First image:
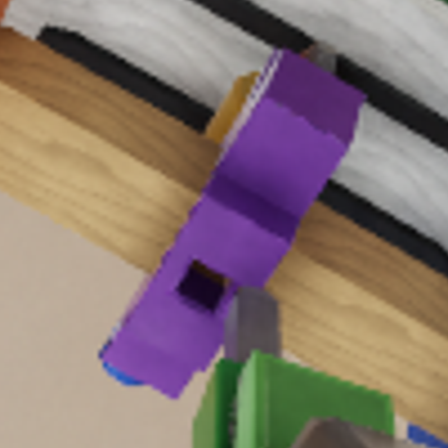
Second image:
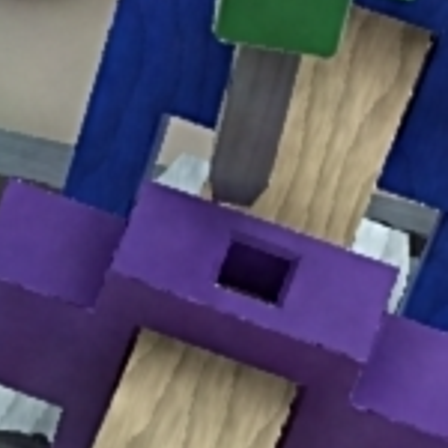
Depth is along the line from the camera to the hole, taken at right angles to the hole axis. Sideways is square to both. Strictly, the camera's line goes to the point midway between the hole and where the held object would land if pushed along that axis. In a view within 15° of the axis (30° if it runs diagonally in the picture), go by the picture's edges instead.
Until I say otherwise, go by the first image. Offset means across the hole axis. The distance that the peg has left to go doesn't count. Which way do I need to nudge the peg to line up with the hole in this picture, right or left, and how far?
Left, 9 mm
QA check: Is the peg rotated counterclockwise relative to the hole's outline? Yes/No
Yes
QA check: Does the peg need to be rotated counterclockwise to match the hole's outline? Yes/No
No
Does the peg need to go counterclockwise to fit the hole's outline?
No
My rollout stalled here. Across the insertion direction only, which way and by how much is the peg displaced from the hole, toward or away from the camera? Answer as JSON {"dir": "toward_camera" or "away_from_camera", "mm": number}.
{"dir": "toward_camera", "mm": 5}
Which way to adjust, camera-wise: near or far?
Far.
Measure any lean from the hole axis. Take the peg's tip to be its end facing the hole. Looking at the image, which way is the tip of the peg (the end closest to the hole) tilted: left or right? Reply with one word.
left
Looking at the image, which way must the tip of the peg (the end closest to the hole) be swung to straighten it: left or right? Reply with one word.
right
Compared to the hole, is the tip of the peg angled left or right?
Left.
